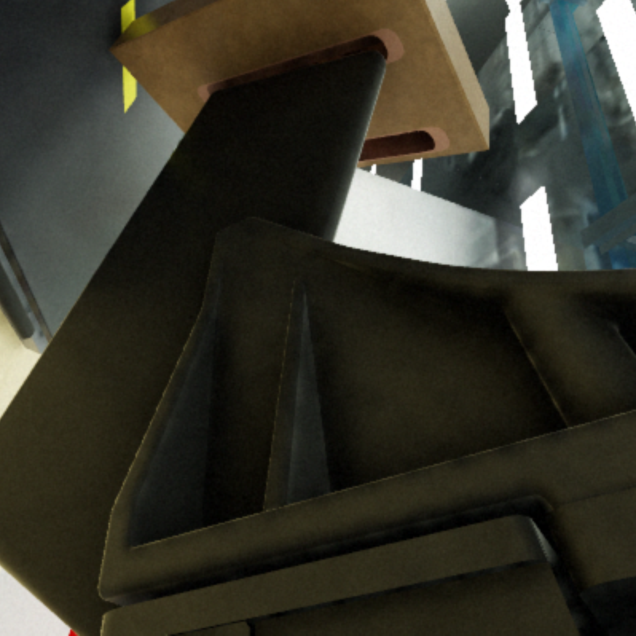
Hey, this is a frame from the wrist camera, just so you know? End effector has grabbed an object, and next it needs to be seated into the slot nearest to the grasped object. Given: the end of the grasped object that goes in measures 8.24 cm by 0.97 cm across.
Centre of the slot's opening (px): (287, 75)
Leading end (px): (290, 77)
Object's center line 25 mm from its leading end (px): (269, 119)
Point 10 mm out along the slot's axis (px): (280, 91)
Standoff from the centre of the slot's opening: 3.0 mm
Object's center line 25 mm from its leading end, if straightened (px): (273, 121)
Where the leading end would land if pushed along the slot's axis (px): (292, 72)

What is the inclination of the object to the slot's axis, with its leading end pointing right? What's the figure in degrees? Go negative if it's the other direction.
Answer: 3.5

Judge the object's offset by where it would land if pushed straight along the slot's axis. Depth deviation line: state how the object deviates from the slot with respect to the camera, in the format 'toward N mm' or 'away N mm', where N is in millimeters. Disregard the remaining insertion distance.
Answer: toward 2.3 mm

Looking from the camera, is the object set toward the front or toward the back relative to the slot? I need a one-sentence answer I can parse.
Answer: It is set toward the front.

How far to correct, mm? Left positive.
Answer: 1.8 mm

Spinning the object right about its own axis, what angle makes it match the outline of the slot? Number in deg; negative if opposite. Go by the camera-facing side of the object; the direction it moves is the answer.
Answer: -0.5
